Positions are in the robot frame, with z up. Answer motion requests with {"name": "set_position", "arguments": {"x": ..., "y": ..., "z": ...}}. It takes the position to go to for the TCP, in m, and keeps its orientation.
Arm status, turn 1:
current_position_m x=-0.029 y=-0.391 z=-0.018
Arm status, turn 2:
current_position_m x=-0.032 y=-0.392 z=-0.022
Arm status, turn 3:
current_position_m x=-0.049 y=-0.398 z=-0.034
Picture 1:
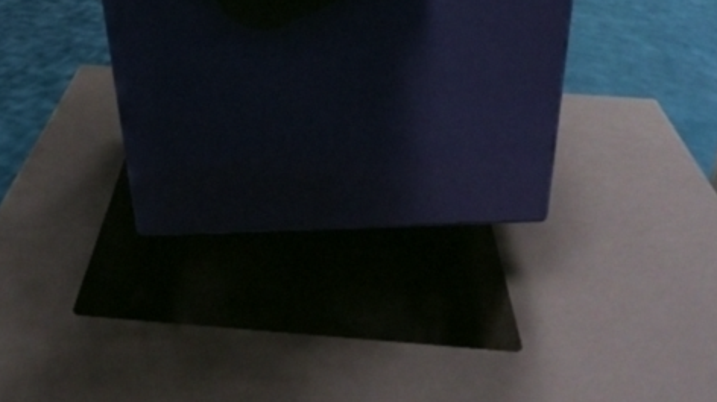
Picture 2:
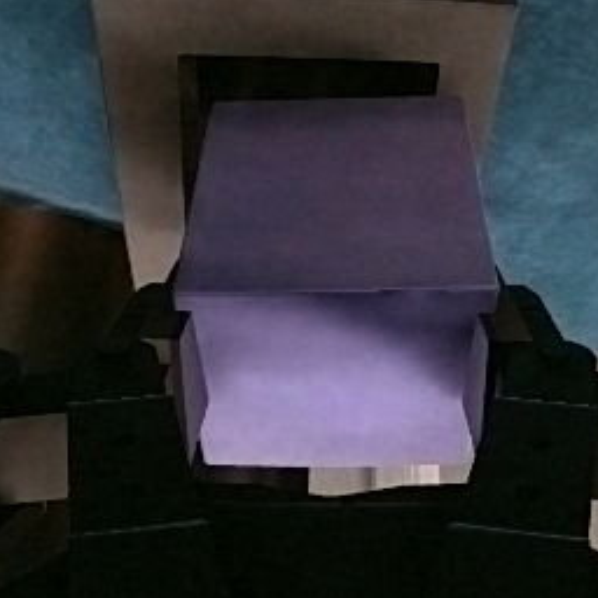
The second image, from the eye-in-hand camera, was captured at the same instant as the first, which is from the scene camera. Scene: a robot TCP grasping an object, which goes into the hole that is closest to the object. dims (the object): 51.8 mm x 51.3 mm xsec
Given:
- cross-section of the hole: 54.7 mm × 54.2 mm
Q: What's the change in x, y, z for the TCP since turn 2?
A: x=-0.017 y=-0.006 z=-0.012
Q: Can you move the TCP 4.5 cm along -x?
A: {"name": "set_position", "arguments": {"x": -0.094, "y": -0.398, "z": -0.034}}
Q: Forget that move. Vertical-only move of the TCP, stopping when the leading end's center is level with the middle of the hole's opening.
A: {"name": "set_position", "arguments": {"x": -0.049, "y": -0.398, "z": -0.042}}
